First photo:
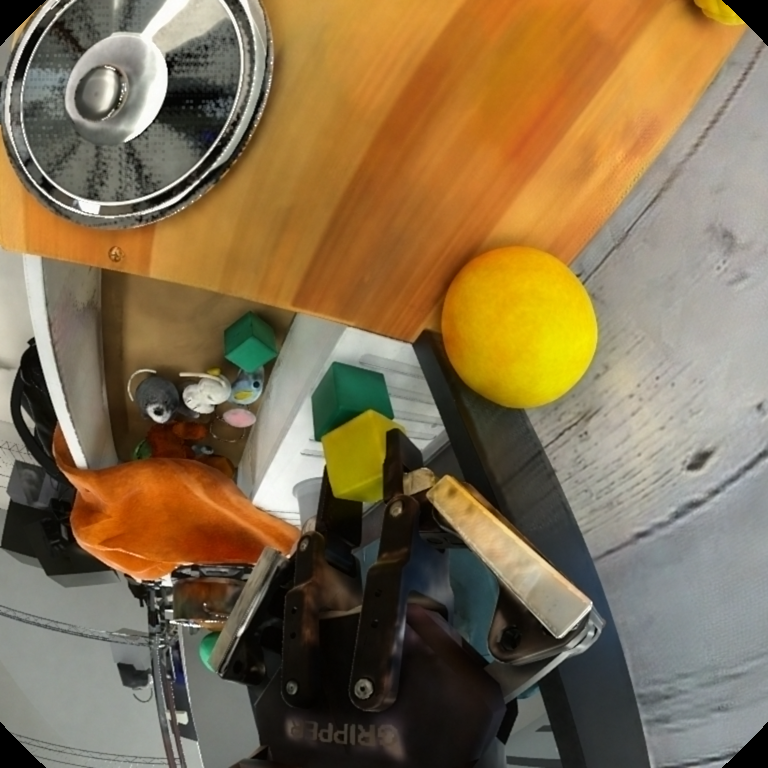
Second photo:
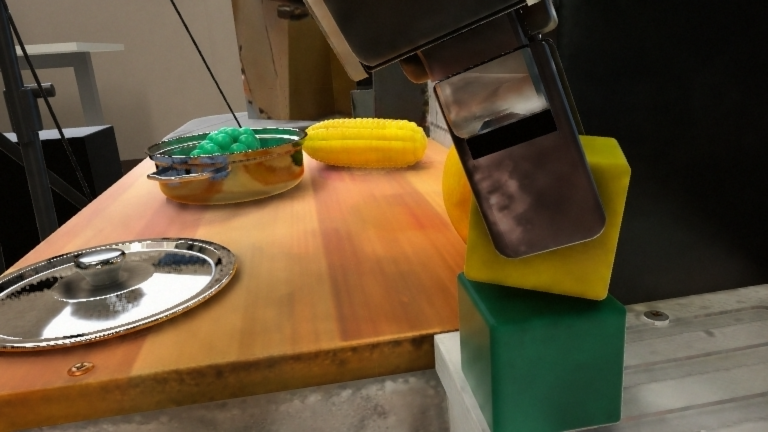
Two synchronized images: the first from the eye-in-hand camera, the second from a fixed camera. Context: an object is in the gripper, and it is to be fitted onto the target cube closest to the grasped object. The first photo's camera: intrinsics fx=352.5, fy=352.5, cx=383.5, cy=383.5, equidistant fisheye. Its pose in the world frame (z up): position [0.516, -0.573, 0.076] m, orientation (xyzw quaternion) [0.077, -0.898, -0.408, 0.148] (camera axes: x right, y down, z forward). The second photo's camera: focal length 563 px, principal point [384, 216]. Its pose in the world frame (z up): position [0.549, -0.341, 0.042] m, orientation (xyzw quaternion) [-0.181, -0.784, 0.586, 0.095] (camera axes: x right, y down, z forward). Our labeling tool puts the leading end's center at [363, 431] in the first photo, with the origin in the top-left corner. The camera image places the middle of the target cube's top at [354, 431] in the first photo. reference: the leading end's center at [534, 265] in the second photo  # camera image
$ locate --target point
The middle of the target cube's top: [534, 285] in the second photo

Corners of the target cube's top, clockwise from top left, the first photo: [340, 407], [396, 418], [366, 449], [314, 443]
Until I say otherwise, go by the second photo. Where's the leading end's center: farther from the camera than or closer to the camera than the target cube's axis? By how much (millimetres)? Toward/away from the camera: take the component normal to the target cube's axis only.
5.0 mm farther
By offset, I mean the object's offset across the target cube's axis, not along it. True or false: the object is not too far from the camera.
False
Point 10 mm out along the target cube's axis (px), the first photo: [358, 449]
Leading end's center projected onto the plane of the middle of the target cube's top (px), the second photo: [534, 276]
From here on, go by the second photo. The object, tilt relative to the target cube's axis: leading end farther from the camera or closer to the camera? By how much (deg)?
1 deg farther
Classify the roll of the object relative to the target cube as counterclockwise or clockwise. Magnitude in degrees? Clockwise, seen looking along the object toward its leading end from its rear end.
24 deg clockwise
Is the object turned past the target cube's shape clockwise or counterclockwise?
clockwise
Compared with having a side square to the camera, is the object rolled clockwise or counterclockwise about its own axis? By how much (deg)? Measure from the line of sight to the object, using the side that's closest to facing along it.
0 deg
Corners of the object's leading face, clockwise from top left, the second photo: [479, 235], [598, 251], [606, 304], [461, 281]
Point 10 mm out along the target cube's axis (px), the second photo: [535, 244]
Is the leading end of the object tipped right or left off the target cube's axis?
Left
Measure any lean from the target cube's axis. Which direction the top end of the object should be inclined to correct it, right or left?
It should be inclined to the left.
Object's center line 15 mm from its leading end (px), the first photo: [371, 460]
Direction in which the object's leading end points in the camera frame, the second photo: [-0.03, 0.94, 0.33]
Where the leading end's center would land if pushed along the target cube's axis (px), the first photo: [362, 426]
